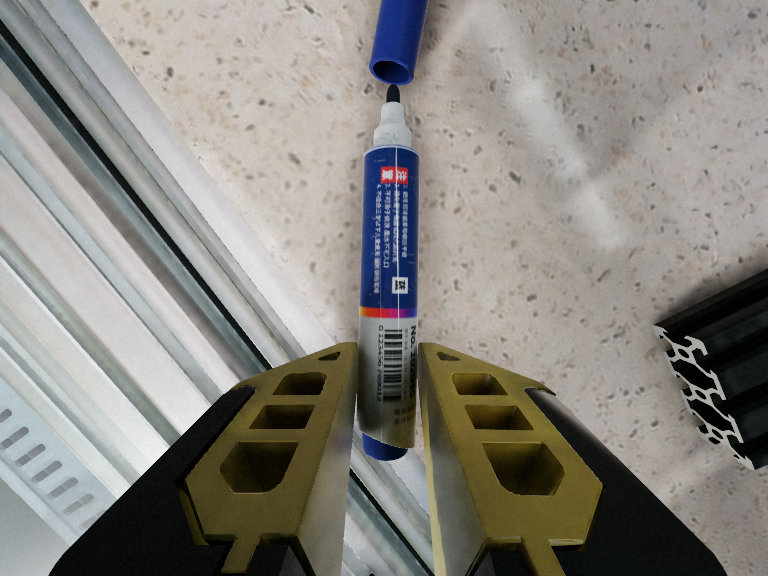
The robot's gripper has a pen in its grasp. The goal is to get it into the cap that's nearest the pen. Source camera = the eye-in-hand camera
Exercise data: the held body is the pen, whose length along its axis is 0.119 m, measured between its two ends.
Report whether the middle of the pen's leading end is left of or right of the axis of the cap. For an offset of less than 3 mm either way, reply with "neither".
neither
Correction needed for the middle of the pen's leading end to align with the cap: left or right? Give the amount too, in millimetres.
1.4 mm left
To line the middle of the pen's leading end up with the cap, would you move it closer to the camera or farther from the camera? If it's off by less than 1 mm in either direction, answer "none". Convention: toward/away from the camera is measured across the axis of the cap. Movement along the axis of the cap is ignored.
Farther
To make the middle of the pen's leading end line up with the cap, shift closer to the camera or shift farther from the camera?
Farther
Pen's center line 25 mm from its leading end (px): (391, 161)
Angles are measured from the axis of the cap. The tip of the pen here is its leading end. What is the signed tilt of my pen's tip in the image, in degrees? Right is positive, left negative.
-9°
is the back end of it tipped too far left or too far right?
right
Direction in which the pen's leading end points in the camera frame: [0.02, -1.00, 0.00]
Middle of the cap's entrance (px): (391, 72)
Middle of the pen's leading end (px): (393, 84)
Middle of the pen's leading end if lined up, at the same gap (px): (388, 89)
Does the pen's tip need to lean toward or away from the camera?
It needs to lean toward the camera.
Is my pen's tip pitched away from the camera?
Yes.
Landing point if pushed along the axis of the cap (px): (396, 67)
